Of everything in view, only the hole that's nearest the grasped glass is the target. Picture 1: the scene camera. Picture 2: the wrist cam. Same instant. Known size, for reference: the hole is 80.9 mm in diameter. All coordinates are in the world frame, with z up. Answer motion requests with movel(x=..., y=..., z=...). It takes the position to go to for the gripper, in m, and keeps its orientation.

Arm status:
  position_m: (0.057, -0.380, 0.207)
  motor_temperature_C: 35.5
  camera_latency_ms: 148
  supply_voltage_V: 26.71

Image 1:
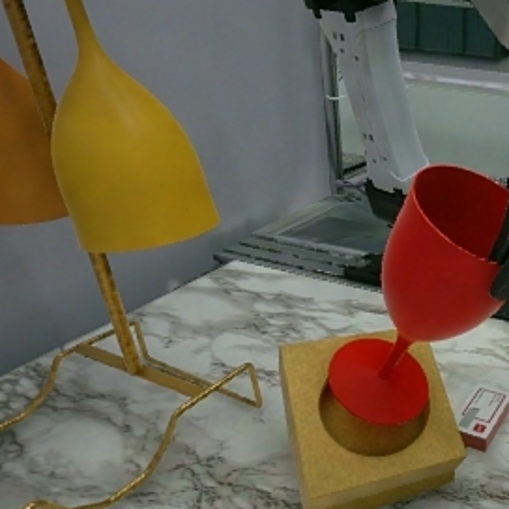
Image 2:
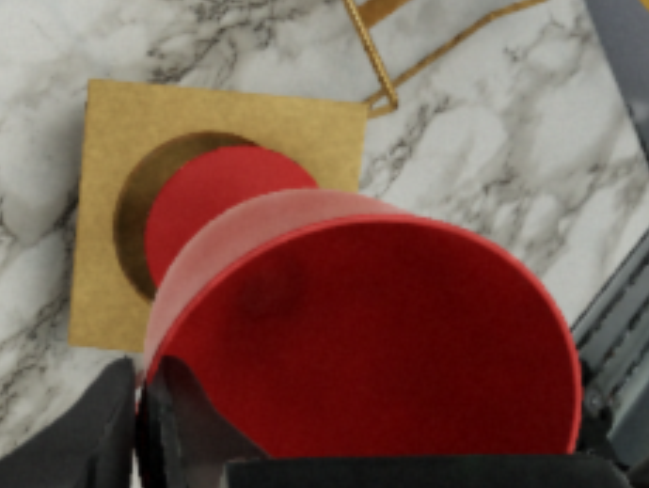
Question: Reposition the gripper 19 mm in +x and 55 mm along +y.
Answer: movel(x=0.076, y=-0.325, z=0.207)
